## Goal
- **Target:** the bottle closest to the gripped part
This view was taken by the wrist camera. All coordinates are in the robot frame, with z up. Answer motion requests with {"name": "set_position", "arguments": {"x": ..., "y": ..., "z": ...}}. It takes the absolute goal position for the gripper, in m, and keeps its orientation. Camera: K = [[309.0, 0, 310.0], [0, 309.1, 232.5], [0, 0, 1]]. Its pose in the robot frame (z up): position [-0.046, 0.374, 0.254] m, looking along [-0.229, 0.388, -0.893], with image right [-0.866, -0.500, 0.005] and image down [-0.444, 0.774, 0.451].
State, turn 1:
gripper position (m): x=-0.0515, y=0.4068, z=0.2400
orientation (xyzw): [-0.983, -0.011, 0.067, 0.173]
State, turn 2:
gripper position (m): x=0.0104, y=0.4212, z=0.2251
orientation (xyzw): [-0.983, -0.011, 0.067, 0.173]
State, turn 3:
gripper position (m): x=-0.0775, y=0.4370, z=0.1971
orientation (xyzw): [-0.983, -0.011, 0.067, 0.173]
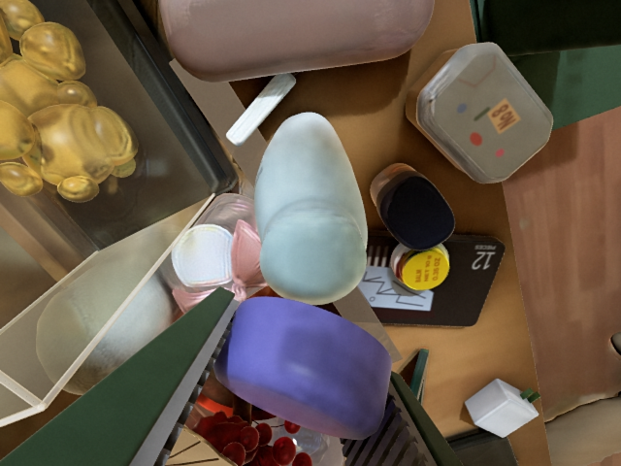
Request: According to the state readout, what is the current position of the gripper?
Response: x=-0.0775, y=0.4370, z=0.1971
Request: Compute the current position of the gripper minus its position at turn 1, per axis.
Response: x=-0.0260, y=0.0302, z=-0.0429
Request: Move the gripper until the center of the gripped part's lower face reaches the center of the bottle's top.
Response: {"name": "set_position", "arguments": {"x": -0.0766, "y": 0.4336, "z": 0.1645}}
